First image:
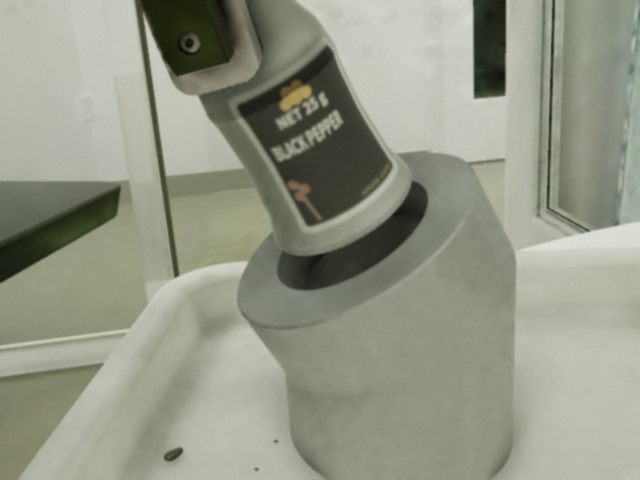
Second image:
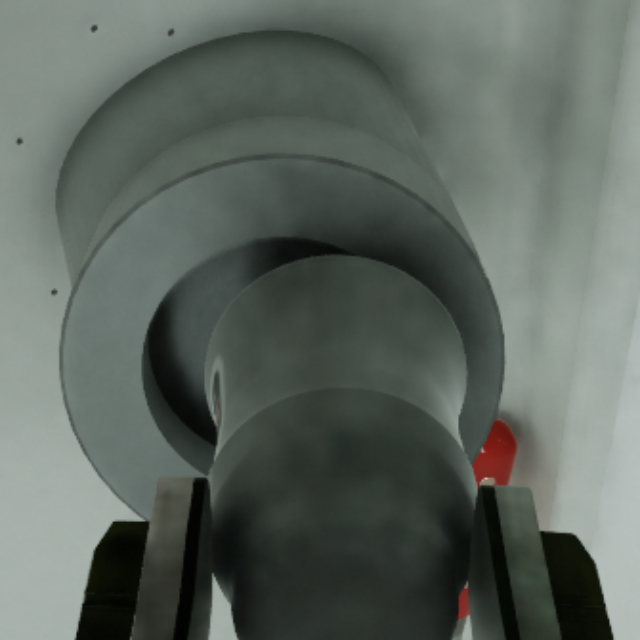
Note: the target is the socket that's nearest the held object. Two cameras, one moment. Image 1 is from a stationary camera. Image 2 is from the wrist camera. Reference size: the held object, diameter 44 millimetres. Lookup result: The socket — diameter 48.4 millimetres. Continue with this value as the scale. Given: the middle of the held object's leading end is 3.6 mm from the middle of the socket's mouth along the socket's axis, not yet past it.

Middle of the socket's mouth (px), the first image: (350, 231)
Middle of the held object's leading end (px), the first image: (343, 207)
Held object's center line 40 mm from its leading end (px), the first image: (277, 90)
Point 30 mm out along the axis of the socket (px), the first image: (296, 145)
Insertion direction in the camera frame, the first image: [0.49, 0.76, 0.42]
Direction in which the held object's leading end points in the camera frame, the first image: [0.46, 0.76, 0.46]
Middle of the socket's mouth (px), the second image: (283, 371)
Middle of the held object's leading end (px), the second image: (335, 374)
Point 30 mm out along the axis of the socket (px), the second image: (284, 450)
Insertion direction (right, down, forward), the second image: [-0.03, -0.36, 0.93]
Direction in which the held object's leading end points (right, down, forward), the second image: [-0.01, -0.39, 0.92]
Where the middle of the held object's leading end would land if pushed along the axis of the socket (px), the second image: (334, 365)
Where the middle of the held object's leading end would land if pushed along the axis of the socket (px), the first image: (349, 217)

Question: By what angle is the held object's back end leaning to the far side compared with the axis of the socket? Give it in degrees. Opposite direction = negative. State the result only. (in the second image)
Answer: +2

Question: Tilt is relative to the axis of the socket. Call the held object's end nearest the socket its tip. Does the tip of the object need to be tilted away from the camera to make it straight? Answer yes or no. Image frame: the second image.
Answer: yes

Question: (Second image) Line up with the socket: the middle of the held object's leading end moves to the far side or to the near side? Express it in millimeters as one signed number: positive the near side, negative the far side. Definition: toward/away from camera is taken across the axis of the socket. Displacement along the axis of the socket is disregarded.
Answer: -0.5

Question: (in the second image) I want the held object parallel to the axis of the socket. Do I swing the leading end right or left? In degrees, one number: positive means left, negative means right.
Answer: +1

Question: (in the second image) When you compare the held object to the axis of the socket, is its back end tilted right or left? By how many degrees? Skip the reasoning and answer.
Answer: Left, 1°

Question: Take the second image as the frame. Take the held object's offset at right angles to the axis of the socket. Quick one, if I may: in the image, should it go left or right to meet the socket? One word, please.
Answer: left

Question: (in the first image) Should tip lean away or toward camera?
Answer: toward

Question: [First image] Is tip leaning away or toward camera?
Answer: away
